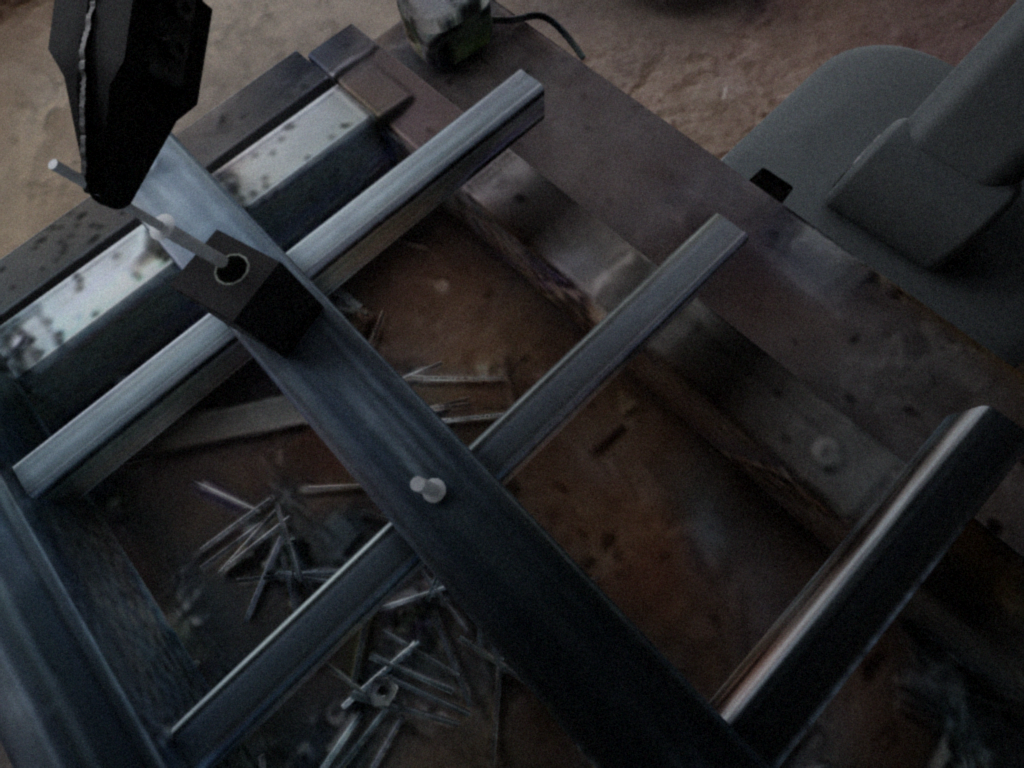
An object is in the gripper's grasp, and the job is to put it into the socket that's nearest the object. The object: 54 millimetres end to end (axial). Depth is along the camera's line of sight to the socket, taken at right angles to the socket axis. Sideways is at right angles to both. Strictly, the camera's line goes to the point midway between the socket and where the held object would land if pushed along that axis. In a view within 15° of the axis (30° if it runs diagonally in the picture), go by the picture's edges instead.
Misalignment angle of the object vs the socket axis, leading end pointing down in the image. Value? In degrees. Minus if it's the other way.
-9
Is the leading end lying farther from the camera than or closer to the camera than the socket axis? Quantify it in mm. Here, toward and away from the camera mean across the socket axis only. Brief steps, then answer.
Leading end at (222, 261), socket at (231, 269)
Gap along the axis ≈ 0.9 mm
Pushed straight in, it lands at (224, 263)
Its miss has a component of 9.6 px farther from the camera
Scale that way ≈ 2.29 px/mm
Offset = 9.6 / 2.29 = 4.2 mm
So: Farther, 4.2 mm
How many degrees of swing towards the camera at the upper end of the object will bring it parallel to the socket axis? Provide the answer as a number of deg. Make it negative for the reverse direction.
1
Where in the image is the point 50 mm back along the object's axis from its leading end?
(70, 174)
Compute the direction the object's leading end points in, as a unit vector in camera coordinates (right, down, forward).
[0.17, 0.19, 0.97]
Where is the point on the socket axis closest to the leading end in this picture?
(230, 267)
